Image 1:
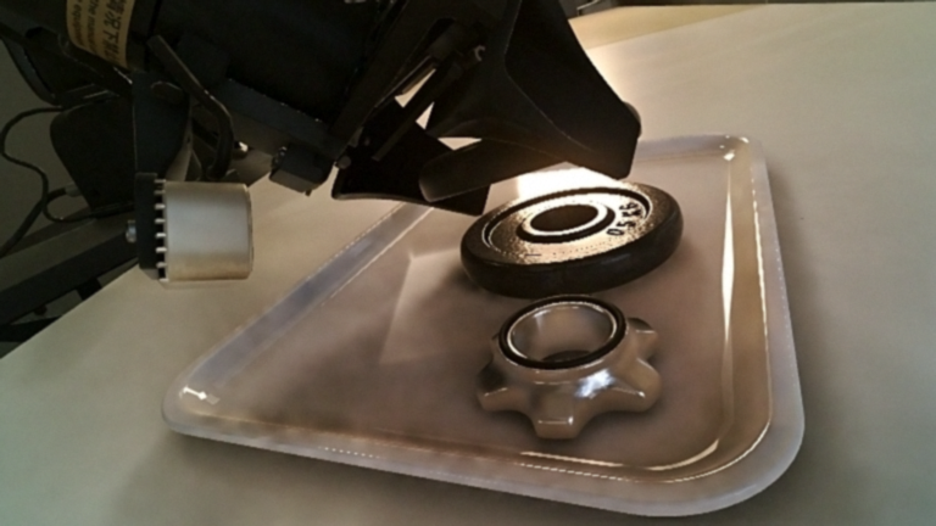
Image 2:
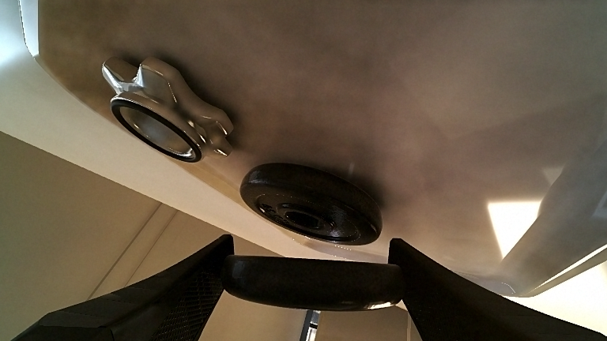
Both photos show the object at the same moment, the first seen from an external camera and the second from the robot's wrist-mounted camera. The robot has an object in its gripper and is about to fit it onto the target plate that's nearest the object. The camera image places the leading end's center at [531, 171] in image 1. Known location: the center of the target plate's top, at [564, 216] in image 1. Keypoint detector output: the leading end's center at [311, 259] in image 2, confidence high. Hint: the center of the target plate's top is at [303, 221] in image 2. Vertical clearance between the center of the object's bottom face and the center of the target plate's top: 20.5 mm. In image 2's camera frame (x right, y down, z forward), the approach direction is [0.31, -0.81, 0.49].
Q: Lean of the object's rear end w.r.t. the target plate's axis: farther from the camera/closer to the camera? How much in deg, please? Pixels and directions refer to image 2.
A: 5° farther
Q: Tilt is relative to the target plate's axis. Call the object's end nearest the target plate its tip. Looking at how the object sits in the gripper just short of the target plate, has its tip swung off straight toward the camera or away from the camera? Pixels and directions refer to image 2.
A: Its tip has swung 5° toward the camera.
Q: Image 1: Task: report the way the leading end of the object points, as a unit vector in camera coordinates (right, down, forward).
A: [0.29, 0.95, 0.14]
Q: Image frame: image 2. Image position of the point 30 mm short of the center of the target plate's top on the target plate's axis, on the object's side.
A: [286, 270]
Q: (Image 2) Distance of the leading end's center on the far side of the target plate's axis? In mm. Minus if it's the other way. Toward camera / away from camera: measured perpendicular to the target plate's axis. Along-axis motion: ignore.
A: -4.4
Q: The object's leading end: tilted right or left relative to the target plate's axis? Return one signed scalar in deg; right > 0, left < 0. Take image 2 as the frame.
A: -15
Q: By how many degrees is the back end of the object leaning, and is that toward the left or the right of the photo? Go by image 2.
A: 15°, toward the right.
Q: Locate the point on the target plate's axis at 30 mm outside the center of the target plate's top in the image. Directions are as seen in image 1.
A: [553, 147]
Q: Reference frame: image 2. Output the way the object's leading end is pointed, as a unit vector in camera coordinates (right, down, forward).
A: [0.05, -0.90, 0.43]
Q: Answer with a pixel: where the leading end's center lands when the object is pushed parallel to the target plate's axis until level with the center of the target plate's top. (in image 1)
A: [540, 215]
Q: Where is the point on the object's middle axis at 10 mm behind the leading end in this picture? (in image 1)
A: [524, 148]
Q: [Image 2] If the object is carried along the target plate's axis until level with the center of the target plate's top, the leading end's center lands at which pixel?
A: [320, 225]
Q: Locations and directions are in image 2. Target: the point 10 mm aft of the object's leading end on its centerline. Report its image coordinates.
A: [310, 279]
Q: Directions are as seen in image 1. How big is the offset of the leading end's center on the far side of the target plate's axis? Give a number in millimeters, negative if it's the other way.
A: 6.5
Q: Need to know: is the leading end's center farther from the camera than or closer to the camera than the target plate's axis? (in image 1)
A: Farther
